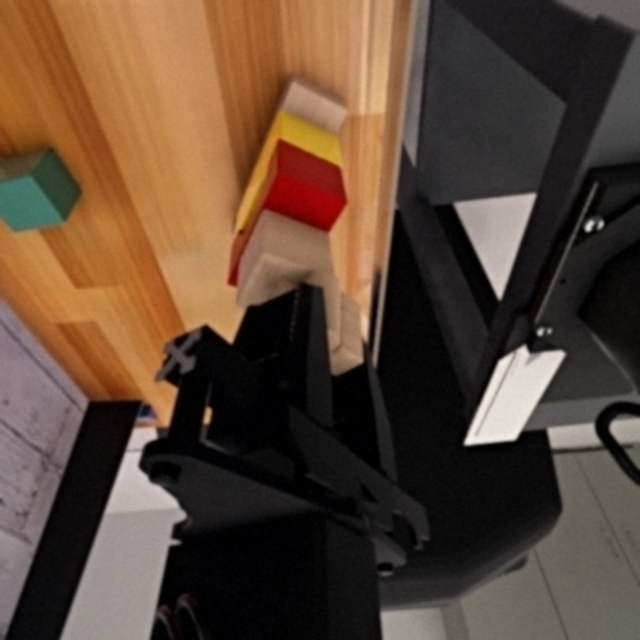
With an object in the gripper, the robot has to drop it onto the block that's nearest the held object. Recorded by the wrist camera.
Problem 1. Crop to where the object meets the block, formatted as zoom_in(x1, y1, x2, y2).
zoom_in(140, 140, 450, 450)
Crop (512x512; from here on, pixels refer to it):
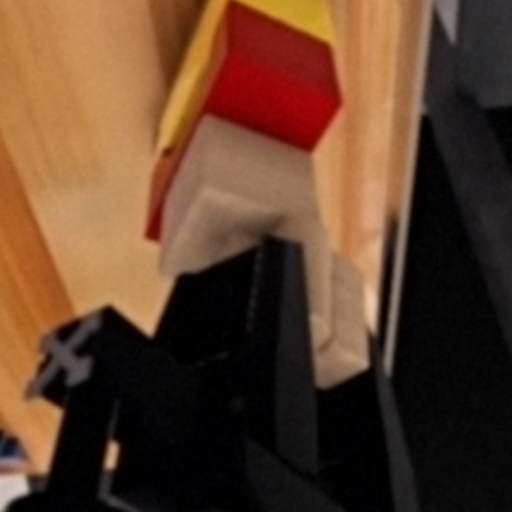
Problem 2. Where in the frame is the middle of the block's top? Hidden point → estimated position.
(238, 255)
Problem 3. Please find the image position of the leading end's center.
(288, 262)
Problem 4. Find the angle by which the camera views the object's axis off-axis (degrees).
47.5°
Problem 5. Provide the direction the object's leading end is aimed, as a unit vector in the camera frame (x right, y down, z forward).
[0.04, -0.77, 0.64]
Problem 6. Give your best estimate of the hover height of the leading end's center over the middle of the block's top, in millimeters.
3 mm
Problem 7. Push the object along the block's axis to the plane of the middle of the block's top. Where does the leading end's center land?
(287, 252)
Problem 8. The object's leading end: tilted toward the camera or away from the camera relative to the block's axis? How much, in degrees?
Toward, 2.4°
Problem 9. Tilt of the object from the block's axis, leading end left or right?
Right
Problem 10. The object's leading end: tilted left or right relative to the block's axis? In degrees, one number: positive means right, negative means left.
+6.1
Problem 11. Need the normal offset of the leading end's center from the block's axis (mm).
11 mm
